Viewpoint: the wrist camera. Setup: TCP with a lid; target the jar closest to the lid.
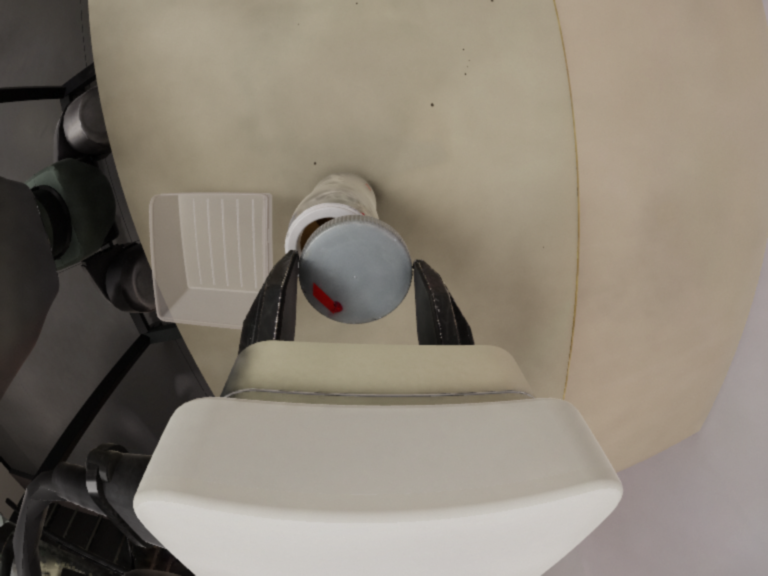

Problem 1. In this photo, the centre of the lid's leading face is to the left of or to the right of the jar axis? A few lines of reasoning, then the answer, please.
Leading end at (355, 268), jar at (329, 250)
Gap along the axis ≈ 13.3 mm
Pushed straight on, it lands at (356, 258)
Its miss has a component of 27.1 px to the right
Scale that way ≈ 2.04 px/mm
Offset = 27.1 / 2.04 = 13.3 mm
Answer: right
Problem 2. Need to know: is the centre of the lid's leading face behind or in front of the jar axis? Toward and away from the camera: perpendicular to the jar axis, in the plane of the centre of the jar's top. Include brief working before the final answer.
Leading end at (355, 268), jar at (329, 250)
Gap along the axis ≈ 13.3 mm
Pushed straight on, it lands at (356, 258)
Its miss has a component of 3.0 px away from the viewer
Scale that way ≈ 1.92 px/mm
Offset = 3.0 / 1.92 = 1.6 mm
Answer: behind
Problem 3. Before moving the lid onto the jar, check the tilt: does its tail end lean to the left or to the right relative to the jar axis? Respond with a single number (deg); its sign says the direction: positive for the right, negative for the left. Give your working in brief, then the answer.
Leading end at (355, 268)
10 mm back along its center line: (355, 277)
If it were straight, that would be at (354, 277)
The difference has a component of 0.5 px to the right
At about 2.33 px/mm, that's 0.5 / 2.33 = 0.2 mm
Its tail end leans asin(0.2 / 10) = 1° that way, so its leading end points to the left
Answer: 1
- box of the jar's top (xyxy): [286, 206, 374, 291]
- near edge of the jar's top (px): (337, 207)
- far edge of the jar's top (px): (324, 290)
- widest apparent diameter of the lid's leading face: 110 px
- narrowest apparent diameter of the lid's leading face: 101 px
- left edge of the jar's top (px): (285, 243)
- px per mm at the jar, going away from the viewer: 1.9
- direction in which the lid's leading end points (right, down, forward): [-0.07, -0.45, 0.89]
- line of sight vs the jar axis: 20°
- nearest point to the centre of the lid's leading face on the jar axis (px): (327, 260)
